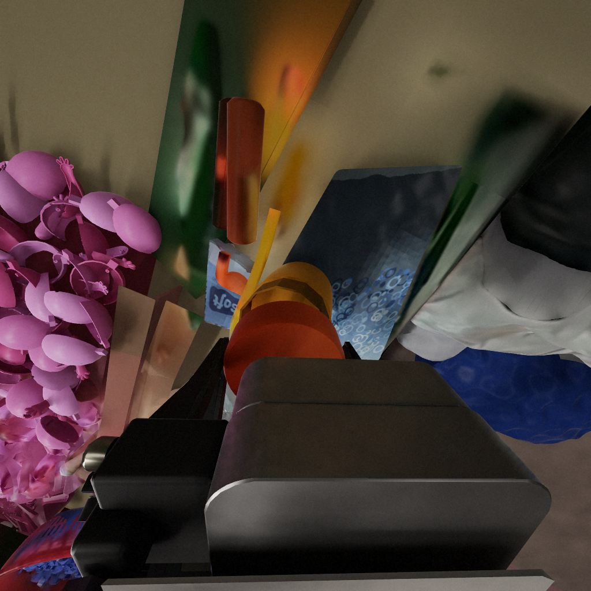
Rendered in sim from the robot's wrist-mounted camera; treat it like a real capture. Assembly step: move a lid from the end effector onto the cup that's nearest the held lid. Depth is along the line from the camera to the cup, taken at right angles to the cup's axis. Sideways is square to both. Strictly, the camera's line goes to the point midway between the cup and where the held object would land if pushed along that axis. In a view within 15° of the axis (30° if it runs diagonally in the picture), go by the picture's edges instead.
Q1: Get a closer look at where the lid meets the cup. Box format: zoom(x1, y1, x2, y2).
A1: zoom(170, 210, 360, 400)
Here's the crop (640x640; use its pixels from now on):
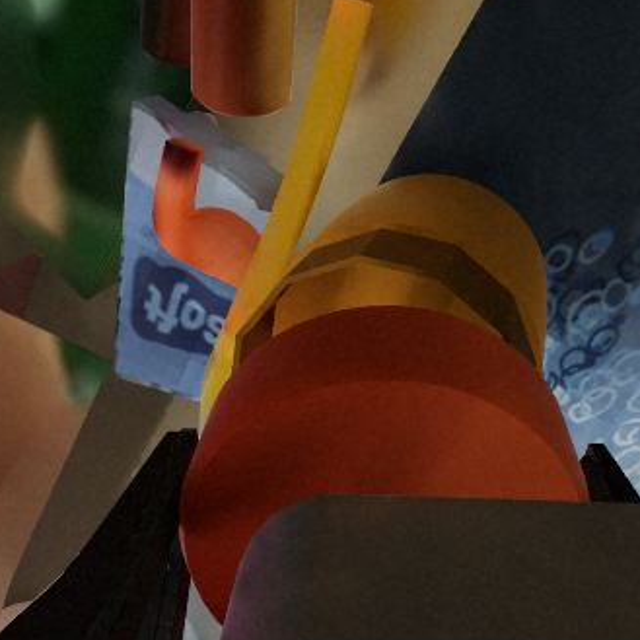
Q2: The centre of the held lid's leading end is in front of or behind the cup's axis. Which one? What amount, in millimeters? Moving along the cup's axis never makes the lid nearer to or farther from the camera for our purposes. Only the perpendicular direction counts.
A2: 5.2 mm behind
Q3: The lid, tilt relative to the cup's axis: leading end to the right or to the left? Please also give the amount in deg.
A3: 12.3° left
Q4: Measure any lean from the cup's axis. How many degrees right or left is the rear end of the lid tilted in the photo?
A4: 12.3° right.
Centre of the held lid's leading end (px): [387, 466]
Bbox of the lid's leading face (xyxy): [202, 302, 567, 602]
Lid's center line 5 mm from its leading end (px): [387, 482]
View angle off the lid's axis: 36.7°
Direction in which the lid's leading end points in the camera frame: [-0.03, -0.41, 0.91]
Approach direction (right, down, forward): [0.16, -0.32, 0.93]
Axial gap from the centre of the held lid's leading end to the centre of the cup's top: 11.0 mm
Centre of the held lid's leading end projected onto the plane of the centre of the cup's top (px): [398, 438]
